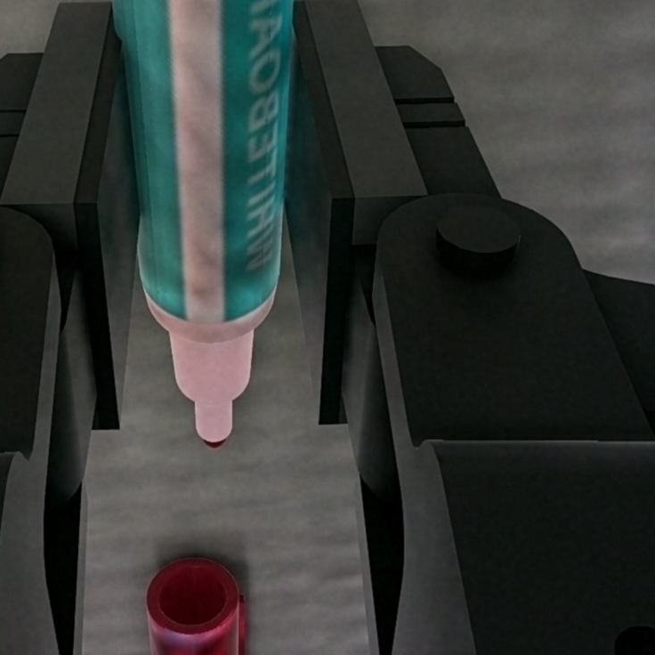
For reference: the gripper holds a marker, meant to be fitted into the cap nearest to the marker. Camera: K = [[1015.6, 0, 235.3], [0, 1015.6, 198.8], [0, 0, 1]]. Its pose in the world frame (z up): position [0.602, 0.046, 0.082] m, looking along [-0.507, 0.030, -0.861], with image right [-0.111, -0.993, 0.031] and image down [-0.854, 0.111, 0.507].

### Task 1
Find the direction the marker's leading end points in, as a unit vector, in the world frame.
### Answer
[-0.95, 0.10, -0.30]

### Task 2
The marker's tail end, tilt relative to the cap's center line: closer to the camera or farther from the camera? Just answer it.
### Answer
Closer

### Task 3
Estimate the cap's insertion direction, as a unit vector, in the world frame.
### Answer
[-0.99, 0.10, 0.00]

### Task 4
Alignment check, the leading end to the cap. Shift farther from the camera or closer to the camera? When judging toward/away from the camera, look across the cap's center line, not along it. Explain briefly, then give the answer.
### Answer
Leading end at (214, 442), cap at (192, 593)
Gap along the axis ≈ 36.7 mm
Pushed straight in, it lands at (218, 605)
Its miss has a component of 13.3 px closer to the camera
Scale that way ≈ 5.07 px/mm
Offset = 13.3 / 5.07 = 2.6 mm
Answer: Farther

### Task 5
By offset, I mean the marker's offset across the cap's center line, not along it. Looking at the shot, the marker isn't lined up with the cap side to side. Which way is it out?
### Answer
Right

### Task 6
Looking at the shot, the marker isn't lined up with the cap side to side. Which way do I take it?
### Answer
Left

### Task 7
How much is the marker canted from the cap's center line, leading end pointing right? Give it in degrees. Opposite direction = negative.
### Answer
0

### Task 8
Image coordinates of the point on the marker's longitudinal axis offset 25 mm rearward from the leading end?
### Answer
(211, 347)

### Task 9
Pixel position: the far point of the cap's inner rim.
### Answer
(191, 565)

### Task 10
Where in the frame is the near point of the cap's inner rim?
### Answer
(193, 623)

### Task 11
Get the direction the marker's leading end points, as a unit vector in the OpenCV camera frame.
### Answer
[0.00, 0.67, 0.74]

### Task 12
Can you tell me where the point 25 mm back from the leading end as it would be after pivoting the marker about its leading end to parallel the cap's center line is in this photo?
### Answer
(210, 305)
